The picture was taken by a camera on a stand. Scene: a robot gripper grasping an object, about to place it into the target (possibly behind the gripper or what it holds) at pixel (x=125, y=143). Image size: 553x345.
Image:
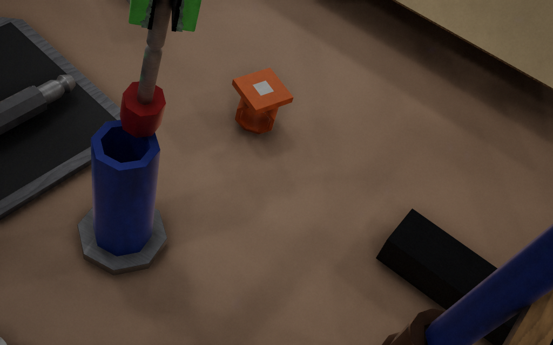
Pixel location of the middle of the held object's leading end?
[140, 120]
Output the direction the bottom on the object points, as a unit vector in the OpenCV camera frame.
[-0.26, 0.41, 0.87]
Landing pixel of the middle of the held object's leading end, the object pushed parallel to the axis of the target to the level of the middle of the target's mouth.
[139, 127]
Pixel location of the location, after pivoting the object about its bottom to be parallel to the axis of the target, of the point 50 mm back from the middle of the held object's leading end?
[144, 42]
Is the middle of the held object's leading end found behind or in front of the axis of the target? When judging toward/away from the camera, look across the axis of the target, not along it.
behind
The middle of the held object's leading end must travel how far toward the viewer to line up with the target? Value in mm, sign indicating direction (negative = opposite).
10.6
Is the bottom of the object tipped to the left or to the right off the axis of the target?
left
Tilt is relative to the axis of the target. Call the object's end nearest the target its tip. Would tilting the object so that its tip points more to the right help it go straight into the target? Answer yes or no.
yes
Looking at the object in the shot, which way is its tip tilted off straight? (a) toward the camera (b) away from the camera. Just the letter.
b
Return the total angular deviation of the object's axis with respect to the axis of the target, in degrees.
13 deg
